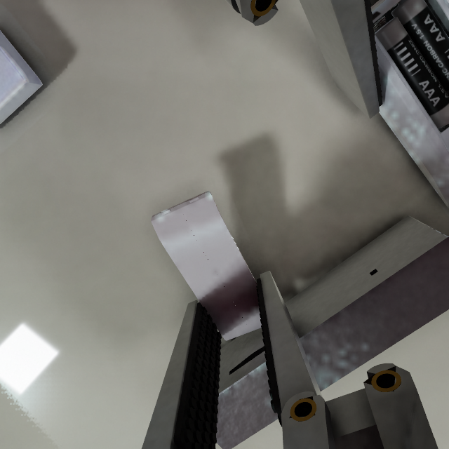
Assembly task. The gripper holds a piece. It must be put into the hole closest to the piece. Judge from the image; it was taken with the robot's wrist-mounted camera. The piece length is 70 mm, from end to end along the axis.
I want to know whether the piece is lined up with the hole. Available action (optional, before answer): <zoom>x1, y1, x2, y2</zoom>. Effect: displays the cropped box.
<zoom>90, 180, 340, 430</zoom>
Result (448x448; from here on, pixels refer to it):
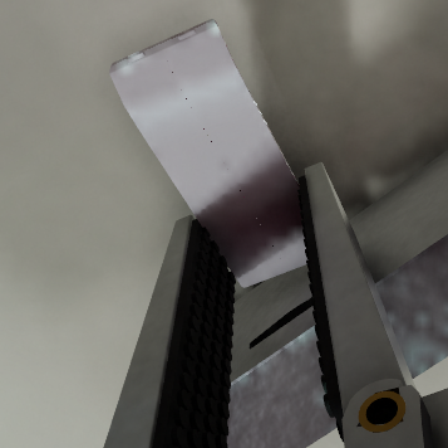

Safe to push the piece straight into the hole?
No. Tilt the piece's tail end 8° left and 21° to the far side, pivoting on its leading end. Move the piece 6.8 mm left and 12.0 mm to the near side. Then push it straight in.

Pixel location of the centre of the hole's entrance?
(291, 315)

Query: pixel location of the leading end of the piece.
(288, 268)

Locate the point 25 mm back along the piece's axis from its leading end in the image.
(248, 198)

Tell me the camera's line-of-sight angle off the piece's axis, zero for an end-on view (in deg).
48

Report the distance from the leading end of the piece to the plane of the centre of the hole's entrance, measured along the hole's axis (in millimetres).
4.1

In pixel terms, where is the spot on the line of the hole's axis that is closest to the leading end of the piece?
(281, 302)

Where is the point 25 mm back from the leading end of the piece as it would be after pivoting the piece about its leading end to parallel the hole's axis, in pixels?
(225, 196)
